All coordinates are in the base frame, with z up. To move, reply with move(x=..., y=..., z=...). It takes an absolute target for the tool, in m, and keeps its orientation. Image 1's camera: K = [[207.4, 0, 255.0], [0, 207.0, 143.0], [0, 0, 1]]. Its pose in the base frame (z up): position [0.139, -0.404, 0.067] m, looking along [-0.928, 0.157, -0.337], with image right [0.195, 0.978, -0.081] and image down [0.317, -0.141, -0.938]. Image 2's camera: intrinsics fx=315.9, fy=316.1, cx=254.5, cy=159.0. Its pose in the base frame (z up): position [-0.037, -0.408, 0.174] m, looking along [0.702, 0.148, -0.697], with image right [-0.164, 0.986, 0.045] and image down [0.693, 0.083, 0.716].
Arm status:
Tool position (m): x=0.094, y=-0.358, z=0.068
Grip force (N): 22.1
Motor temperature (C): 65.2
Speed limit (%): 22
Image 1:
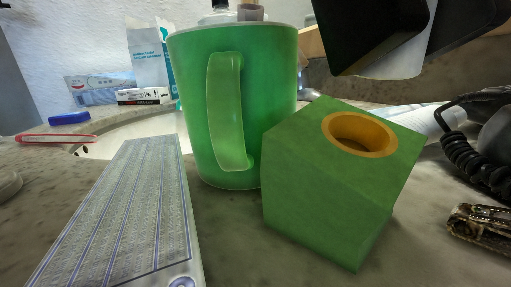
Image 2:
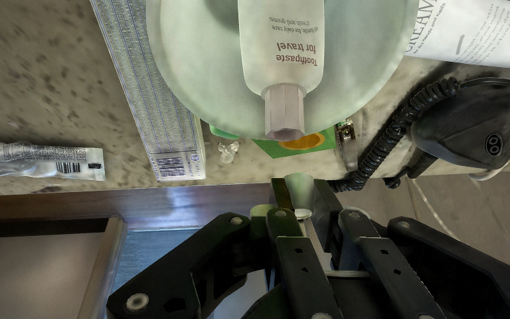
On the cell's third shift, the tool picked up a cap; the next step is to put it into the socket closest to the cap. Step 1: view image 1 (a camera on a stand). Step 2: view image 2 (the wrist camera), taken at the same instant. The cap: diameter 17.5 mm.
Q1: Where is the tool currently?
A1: x=0.094, y=-0.358, z=0.068
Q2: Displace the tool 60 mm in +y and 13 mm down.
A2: move(x=0.094, y=-0.298, z=0.055)
